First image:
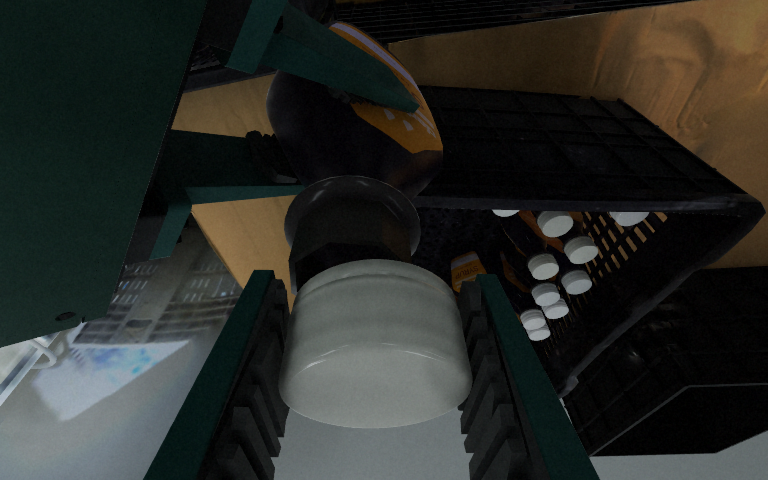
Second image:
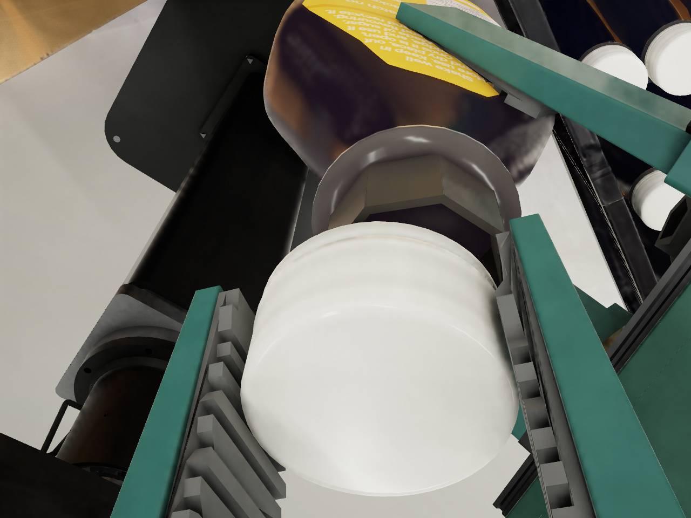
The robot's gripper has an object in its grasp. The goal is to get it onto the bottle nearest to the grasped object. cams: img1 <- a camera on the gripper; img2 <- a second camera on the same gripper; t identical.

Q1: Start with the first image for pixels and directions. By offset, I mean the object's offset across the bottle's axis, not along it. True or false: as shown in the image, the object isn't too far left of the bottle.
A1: True
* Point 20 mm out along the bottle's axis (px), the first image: [344, 358]
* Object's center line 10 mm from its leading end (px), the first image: [375, 354]
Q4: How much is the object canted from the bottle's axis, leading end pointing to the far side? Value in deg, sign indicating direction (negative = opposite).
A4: +1
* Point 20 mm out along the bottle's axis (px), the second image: [423, 364]
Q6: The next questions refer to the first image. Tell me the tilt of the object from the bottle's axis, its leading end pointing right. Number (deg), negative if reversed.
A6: -1
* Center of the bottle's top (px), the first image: [350, 282]
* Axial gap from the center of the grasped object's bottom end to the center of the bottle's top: 9 mm
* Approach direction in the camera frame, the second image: [0.05, -0.55, 0.83]
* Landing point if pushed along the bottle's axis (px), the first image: [375, 283]
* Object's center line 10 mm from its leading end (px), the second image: [378, 367]
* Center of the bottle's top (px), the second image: [417, 279]
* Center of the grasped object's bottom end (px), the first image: [375, 313]
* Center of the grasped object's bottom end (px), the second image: [380, 322]
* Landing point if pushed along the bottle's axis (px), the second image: [380, 287]
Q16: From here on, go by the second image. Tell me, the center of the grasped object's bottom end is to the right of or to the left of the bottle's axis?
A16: Left
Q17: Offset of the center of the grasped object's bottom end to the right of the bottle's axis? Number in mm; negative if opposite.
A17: -6
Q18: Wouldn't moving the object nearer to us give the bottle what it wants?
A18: Yes
